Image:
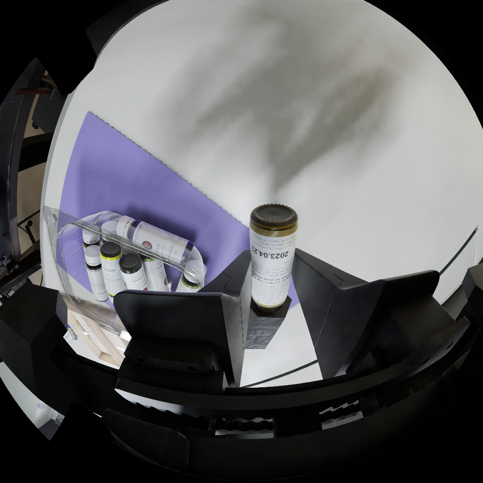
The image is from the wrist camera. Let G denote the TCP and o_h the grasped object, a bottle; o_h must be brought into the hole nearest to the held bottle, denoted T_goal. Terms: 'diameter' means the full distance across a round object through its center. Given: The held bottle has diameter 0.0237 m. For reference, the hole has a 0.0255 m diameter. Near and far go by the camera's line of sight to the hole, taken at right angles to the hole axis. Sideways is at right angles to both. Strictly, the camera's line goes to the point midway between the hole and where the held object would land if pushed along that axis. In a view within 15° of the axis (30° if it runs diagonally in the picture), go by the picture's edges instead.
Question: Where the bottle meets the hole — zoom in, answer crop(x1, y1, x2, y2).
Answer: crop(190, 180, 360, 350)
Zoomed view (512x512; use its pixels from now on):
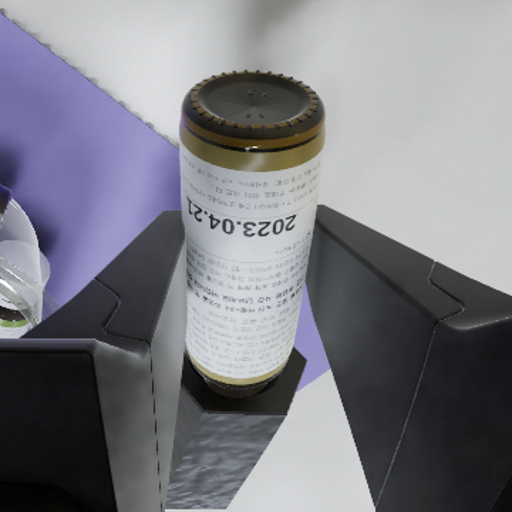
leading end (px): [236, 369]
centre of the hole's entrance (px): [234, 355]
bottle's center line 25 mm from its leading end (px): [242, 297]
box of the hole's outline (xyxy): [185, 320, 282, 395]
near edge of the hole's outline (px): [218, 389]
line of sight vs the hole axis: 46°
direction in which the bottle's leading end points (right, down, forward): [0.05, 0.81, 0.58]
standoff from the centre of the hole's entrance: 5.0 mm
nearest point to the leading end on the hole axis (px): [240, 342]
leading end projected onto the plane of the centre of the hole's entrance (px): [230, 382]
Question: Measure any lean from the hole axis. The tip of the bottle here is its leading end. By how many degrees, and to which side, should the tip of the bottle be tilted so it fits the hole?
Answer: 12° to the left
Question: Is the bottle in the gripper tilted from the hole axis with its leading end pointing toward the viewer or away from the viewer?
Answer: away
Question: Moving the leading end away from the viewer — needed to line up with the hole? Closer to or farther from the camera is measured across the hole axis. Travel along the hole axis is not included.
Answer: yes
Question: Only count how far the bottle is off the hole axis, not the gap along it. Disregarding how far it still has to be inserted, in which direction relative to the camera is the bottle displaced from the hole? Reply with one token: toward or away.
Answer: toward
